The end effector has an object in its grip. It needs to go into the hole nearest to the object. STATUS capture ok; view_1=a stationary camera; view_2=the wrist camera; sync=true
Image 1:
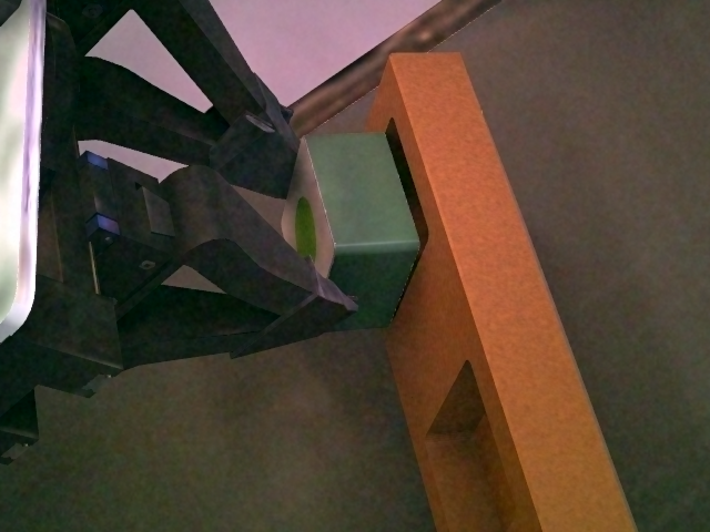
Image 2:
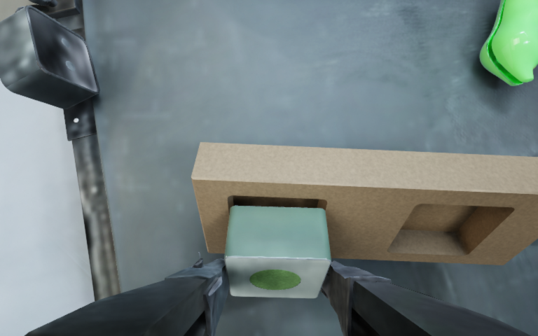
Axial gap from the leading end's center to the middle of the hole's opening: 0.0006 m
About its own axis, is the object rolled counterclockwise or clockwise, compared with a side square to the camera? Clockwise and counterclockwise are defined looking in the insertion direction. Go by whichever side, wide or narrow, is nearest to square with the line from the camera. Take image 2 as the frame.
Clockwise
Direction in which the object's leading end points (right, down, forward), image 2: [0.02, -0.74, 0.67]
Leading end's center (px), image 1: (386, 230)
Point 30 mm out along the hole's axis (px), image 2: (274, 297)
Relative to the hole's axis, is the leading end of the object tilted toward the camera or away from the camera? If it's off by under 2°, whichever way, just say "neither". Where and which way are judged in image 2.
neither
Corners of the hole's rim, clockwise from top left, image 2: (226, 195), (328, 199), (314, 249), (232, 246)
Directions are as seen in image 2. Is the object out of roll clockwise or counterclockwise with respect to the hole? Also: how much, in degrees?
0°
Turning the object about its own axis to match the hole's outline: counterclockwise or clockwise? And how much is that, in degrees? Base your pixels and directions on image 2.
0°
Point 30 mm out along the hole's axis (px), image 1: (277, 225)
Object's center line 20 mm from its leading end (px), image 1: (311, 235)
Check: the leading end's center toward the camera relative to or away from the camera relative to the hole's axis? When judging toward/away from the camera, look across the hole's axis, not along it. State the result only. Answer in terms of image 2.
Away
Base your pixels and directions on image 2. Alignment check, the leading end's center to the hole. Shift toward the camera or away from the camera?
Toward
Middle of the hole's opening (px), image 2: (275, 225)
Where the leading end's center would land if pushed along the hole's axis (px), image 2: (275, 229)
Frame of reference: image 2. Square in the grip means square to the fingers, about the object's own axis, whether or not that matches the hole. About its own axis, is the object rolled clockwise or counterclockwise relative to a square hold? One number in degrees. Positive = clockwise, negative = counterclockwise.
+1
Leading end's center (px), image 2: (275, 231)
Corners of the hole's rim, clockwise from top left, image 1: (392, 113), (430, 235), (391, 324), (358, 208)
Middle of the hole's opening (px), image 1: (391, 220)
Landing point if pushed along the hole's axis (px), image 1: (388, 230)
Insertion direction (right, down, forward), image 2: [0.03, -0.73, 0.68]
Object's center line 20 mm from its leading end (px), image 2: (275, 276)
